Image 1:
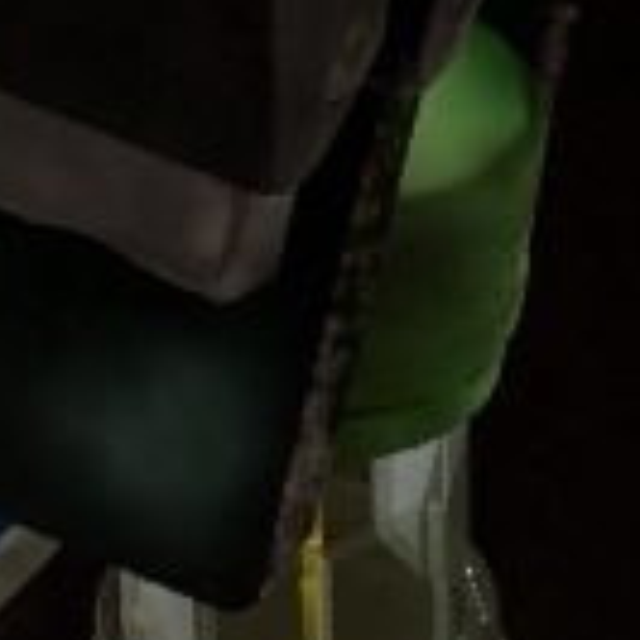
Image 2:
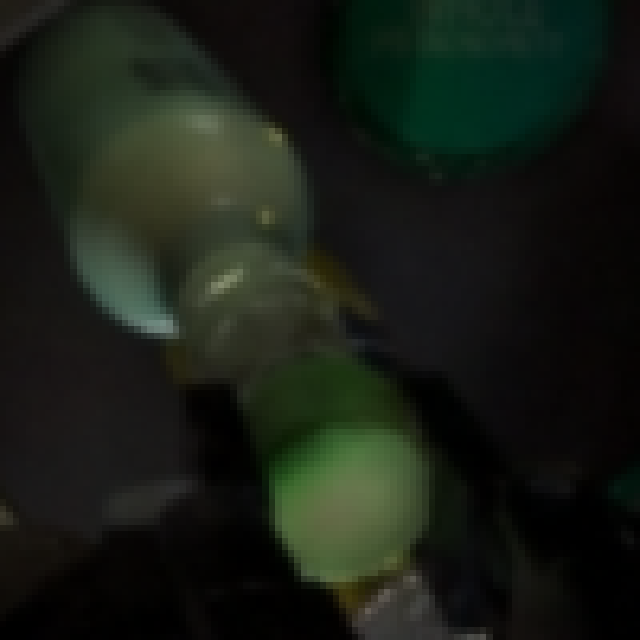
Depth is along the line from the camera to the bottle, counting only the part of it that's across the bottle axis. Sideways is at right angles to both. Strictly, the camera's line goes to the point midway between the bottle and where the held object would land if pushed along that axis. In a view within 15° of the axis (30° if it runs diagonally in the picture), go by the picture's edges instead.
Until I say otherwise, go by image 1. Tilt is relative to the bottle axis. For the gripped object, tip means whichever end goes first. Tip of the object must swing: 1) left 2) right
2
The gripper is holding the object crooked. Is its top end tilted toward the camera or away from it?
away
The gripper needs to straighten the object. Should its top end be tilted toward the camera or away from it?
toward
